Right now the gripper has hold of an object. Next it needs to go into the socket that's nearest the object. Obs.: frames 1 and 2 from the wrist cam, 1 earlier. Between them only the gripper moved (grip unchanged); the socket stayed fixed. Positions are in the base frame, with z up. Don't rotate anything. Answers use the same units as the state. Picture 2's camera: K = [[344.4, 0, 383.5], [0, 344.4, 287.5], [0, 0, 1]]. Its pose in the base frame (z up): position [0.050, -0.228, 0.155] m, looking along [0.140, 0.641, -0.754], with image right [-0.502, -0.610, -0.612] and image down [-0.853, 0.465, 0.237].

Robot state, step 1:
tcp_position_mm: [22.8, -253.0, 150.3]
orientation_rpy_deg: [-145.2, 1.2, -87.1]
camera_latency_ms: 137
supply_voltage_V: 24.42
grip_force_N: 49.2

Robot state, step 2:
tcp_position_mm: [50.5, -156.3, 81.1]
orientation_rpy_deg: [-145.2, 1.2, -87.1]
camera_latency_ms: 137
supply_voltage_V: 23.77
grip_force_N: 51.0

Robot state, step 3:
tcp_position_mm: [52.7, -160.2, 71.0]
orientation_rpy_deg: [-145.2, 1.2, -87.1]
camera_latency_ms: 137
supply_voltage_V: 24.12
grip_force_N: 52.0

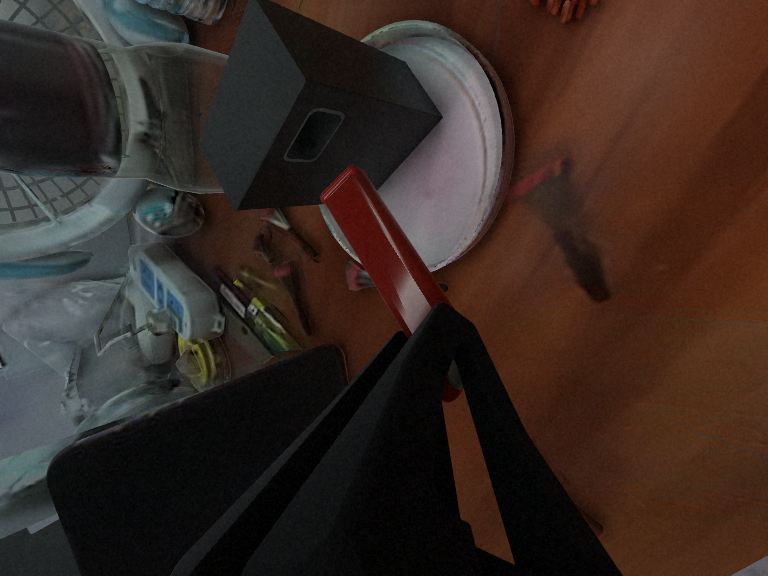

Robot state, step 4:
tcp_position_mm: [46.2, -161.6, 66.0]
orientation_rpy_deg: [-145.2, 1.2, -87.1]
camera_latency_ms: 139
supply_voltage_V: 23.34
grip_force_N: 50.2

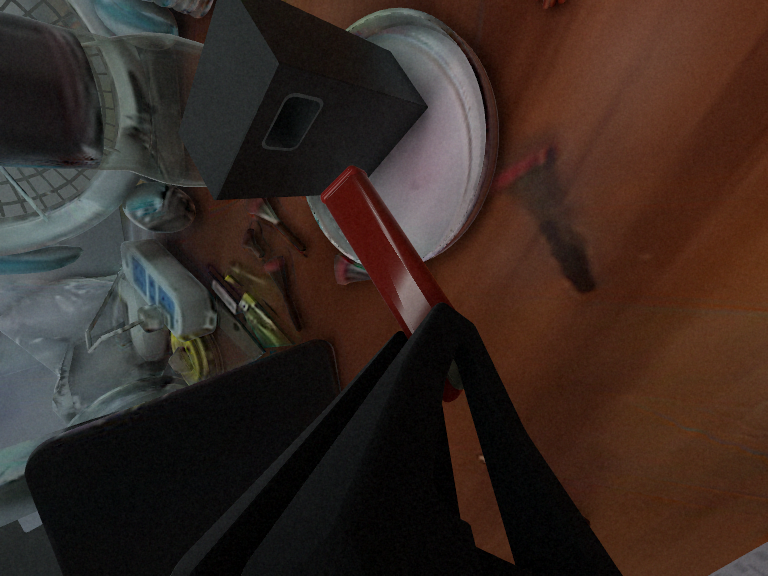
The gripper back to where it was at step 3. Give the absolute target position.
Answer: [52.7, -160.2, 71.0]
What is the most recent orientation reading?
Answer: [-145.2, 1.2, -87.1]
